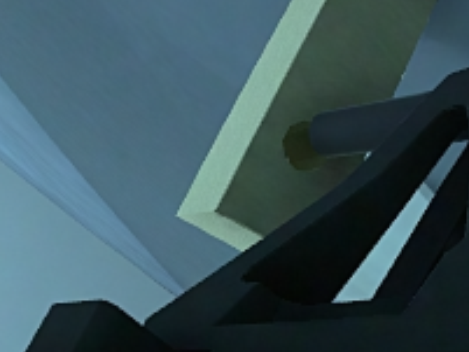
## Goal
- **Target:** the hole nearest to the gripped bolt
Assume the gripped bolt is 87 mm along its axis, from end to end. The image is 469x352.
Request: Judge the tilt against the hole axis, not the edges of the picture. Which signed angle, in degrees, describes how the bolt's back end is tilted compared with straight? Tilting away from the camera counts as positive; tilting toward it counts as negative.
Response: +18°
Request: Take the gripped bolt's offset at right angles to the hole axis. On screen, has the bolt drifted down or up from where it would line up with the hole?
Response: Up
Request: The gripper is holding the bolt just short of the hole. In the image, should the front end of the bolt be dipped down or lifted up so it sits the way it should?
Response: down
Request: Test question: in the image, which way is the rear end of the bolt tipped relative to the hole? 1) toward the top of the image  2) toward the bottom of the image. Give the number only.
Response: 2
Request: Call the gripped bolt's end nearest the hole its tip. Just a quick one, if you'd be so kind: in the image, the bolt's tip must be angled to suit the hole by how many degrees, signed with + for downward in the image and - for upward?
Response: +6°
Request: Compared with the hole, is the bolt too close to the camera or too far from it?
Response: Too far
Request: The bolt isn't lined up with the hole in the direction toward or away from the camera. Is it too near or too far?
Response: Too far
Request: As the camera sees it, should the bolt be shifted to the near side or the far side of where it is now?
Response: the near side
